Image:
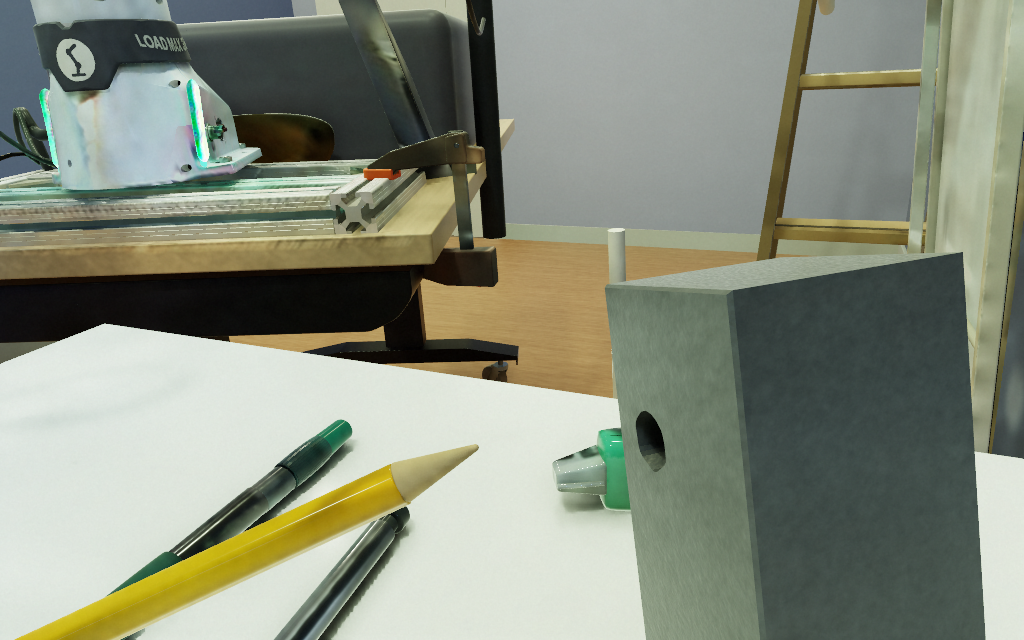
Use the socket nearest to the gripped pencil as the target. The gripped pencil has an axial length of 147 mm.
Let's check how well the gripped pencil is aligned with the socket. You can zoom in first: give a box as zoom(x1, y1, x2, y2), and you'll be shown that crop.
zoom(150, 60, 730, 640)
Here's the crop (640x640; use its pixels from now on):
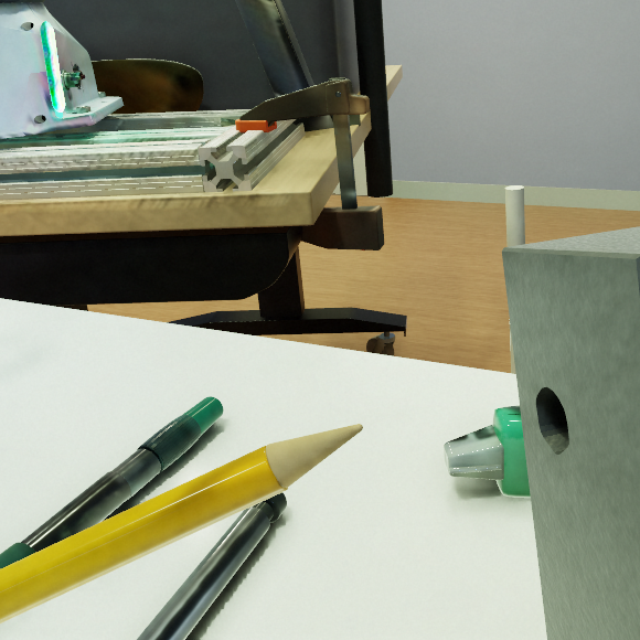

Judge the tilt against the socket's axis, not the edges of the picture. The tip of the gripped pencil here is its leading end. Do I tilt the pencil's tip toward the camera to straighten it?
No.

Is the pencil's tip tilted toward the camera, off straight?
Yes.

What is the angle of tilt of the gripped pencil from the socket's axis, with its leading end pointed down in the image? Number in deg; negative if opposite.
-13

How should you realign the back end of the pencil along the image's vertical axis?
Tilt it up

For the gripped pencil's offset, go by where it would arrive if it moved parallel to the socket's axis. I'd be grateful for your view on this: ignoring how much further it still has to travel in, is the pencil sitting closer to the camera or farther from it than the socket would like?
farther

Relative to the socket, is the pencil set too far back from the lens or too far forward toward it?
Too far back from the lens, 3.5 mm.
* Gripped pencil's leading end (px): [362, 426]
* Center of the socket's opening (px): [551, 420]
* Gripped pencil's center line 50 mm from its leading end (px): [55, 570]
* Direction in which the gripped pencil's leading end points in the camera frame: [0.90, -0.43, -0.02]
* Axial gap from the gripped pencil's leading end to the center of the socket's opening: 27.6 mm
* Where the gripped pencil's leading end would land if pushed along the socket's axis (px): [534, 389]
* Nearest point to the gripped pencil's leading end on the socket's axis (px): [374, 460]
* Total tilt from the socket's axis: 23°
